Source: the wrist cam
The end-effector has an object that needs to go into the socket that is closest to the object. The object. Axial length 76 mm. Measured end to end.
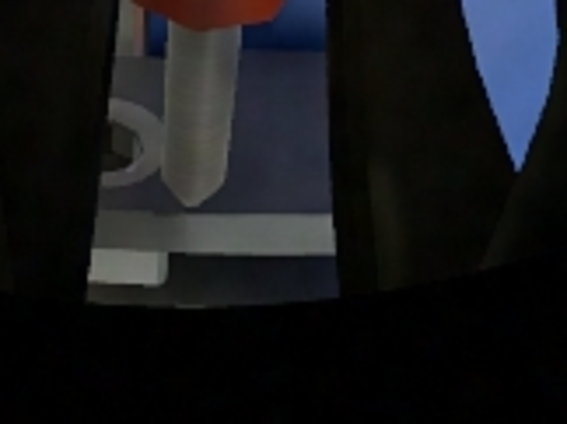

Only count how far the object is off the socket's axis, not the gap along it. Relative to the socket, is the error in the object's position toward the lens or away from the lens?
Toward the lens

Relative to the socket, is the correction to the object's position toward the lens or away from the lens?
Away from the lens

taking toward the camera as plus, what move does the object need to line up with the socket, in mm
-15 mm

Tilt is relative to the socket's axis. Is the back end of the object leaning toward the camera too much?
Yes

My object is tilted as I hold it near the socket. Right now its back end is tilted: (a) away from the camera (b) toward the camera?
b

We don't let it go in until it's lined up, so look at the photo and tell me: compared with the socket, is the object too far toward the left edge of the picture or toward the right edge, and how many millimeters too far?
Toward the right edge, 10 mm
